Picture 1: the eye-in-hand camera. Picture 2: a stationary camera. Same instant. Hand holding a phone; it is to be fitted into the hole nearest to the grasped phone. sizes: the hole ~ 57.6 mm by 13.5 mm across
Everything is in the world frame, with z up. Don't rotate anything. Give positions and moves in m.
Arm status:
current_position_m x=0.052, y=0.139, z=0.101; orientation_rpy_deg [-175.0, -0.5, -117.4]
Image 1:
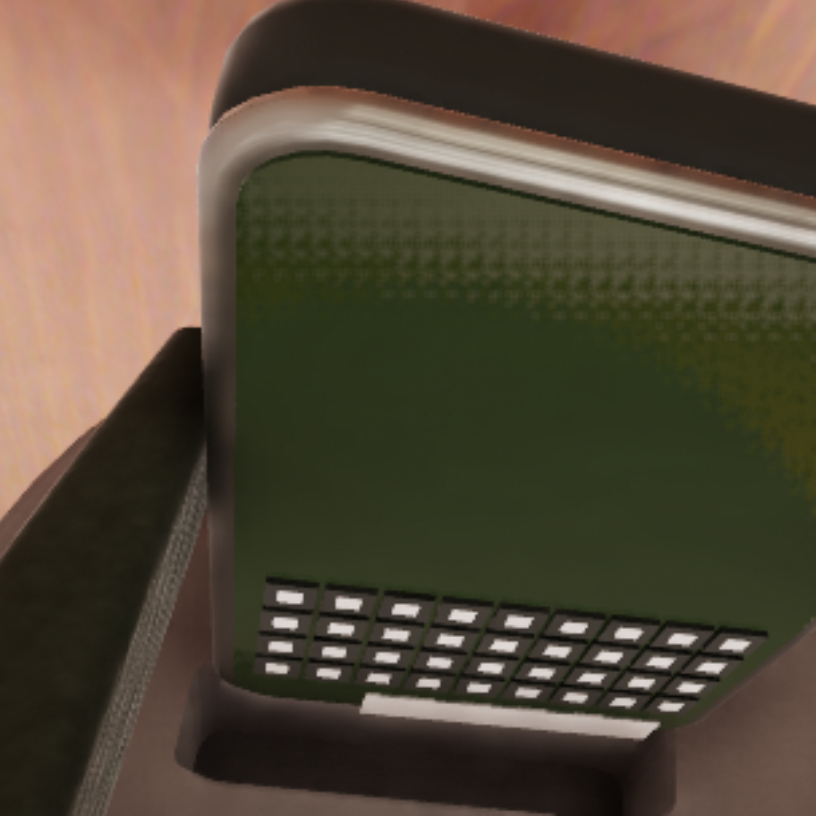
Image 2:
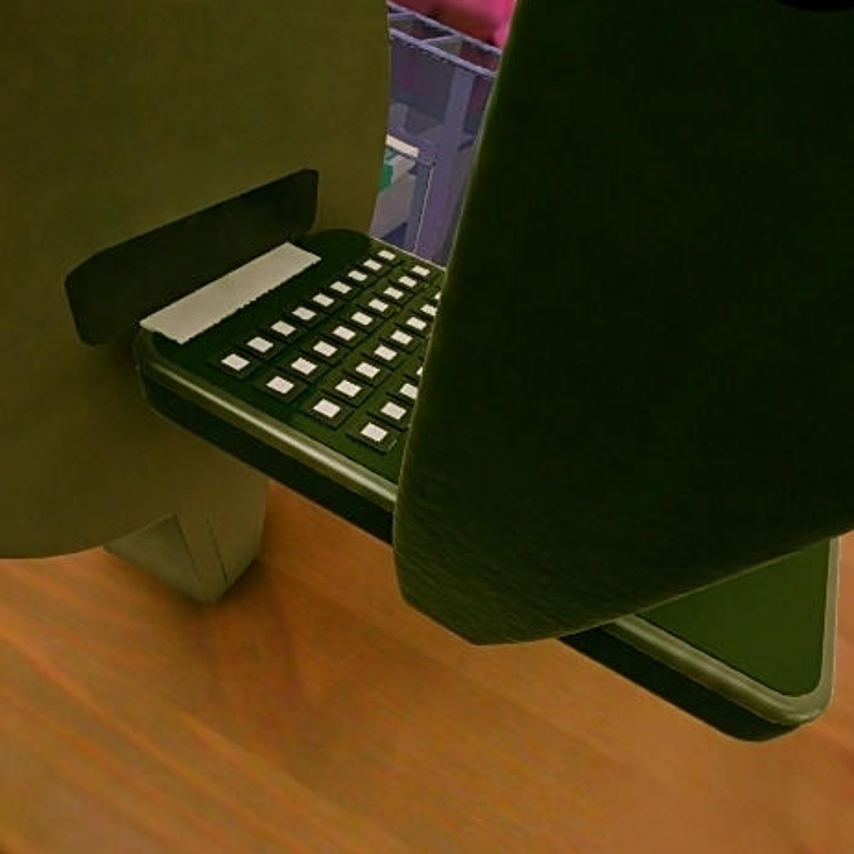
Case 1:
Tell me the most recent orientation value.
[-175.0, -0.5, -117.4]
